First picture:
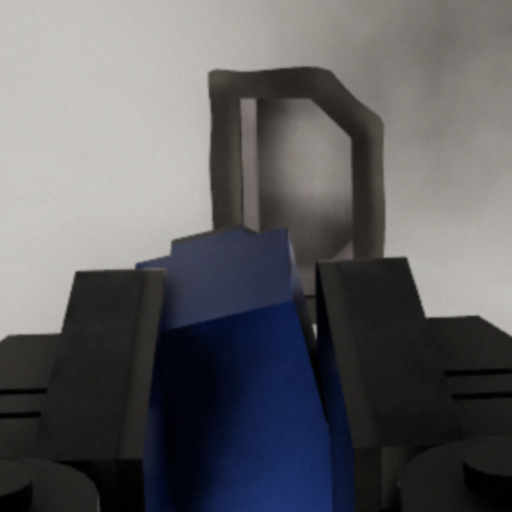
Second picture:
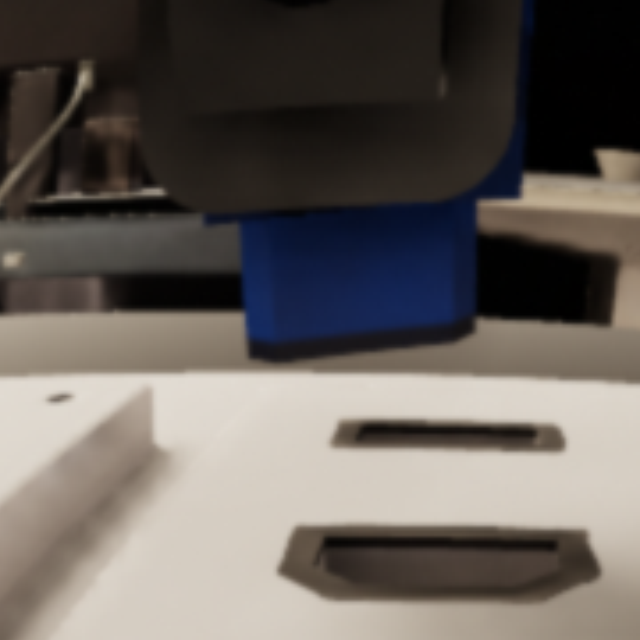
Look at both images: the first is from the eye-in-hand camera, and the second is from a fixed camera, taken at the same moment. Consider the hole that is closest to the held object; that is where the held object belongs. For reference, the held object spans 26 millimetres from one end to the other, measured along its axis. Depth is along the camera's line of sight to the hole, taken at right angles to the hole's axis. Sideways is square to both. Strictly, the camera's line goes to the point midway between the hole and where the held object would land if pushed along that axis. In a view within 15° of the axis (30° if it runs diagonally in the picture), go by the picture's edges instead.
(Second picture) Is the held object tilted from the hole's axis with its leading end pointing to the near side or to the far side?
Far side
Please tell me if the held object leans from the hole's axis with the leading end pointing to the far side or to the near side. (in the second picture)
Far side
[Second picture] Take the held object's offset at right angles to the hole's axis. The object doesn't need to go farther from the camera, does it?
No, it doesn't.
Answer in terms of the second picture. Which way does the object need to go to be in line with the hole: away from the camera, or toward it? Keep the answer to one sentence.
It needs to go toward the camera.
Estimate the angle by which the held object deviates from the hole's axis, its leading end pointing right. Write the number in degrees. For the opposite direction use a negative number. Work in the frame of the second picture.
5
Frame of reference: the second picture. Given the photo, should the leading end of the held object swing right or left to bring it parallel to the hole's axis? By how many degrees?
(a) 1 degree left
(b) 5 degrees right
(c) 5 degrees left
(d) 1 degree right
c
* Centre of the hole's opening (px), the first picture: (296, 201)
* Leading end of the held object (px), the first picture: (242, 319)
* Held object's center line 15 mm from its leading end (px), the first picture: (244, 390)
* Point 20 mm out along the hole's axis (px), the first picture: (268, 261)
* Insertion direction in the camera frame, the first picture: [0.15, -0.24, 0.96]
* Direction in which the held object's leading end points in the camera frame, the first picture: [0.00, -0.30, 0.95]
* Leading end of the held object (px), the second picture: (360, 336)
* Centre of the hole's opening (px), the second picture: (435, 559)
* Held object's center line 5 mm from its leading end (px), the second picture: (358, 268)
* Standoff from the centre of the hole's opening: 15.8 mm
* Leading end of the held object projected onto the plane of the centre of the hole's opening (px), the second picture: (357, 545)
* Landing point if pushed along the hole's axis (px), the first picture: (266, 267)
